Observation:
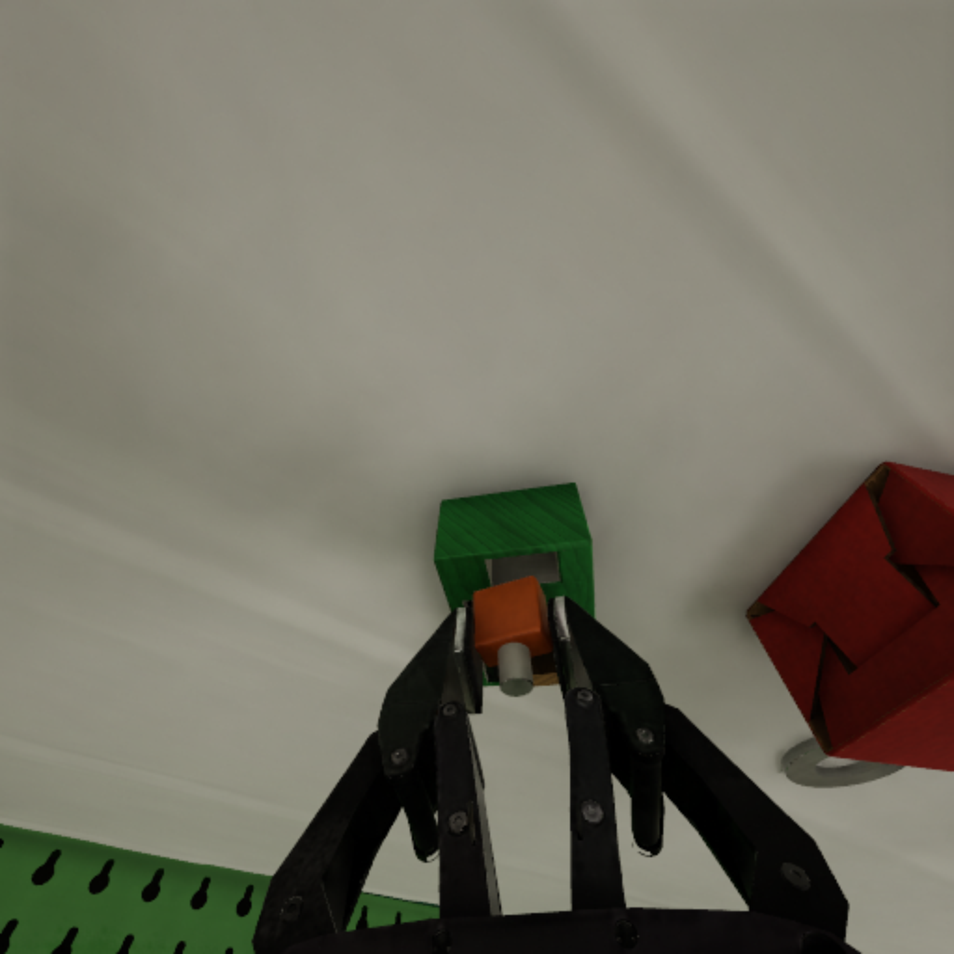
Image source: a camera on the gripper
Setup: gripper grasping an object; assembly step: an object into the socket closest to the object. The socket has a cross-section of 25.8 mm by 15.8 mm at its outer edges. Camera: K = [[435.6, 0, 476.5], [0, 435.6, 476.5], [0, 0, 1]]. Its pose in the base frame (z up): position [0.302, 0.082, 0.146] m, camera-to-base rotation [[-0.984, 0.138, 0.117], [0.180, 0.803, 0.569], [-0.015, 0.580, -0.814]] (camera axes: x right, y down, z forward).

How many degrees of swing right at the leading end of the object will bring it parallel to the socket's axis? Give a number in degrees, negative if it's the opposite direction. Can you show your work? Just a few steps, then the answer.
Leading end at (508, 592)
30 mm back along its center line: (515, 669)
If it were straight, that would be at (512, 670)
The difference has a component of 2.5 px right
At about 3.28 px/mm, that's 2.5 / 3.28 = 0.8 mm
Its tail end leans asin(0.8 / 30) = 2° that way, so its leading end points left
Answer: 2
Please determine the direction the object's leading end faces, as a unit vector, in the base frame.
[0.03, 0.02, -1.00]
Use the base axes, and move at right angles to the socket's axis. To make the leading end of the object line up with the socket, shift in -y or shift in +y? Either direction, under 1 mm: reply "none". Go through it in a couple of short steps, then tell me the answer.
Move right ≈ 5.9 mm, along [-1.00, 0.08, 0.00]
Move away from the camera ≈ -3.7 mm, along [0.08, 1.00, 0.00]
y: 5.9 × 0.08 + -3.7 × 1.0 = -3.2 mm
Answer: -y
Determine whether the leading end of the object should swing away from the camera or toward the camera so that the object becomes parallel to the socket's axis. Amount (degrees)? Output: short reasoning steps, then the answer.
If it were straight, the object would be seen about 50° from end-on
It's seen about 49° from end-on
Its tail end leans 50 - 49 = 1° toward the camera, so its leading end points away from the camera
Answer: Toward, 1 deg
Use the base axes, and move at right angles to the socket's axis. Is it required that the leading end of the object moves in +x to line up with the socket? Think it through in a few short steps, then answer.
Move right ≈ 5.9 mm, along [-1.00, 0.08, 0.00]
Move away from the camera ≈ -3.7 mm, along [0.08, 1.00, 0.00]
x: 5.9 × -1.0 + -3.7 × 0.08 = -6.2 mm
Answer: No
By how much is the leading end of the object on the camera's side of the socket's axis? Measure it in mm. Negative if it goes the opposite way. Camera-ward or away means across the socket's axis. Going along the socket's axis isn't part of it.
-3.7
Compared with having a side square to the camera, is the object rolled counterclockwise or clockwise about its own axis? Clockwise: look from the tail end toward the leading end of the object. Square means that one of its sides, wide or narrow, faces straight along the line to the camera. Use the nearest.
Counterclockwise
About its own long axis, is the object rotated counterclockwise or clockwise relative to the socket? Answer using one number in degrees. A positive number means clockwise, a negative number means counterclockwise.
-12
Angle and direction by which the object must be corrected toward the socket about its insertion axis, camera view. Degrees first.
12° clockwise
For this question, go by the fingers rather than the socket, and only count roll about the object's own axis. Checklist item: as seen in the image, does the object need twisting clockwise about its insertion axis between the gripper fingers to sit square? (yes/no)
Yes
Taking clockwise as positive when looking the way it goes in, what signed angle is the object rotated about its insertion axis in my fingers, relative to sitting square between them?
-13°
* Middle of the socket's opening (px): (523, 572)
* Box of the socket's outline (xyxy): [483, 552, 561, 591]
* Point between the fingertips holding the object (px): (513, 633)
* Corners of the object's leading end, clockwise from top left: (472, 589), (533, 571), (544, 595), (485, 611)
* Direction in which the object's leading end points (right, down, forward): [-0.01, -0.56, 0.83]
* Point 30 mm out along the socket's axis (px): (530, 645)
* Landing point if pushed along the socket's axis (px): (507, 580)
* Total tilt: 2 deg
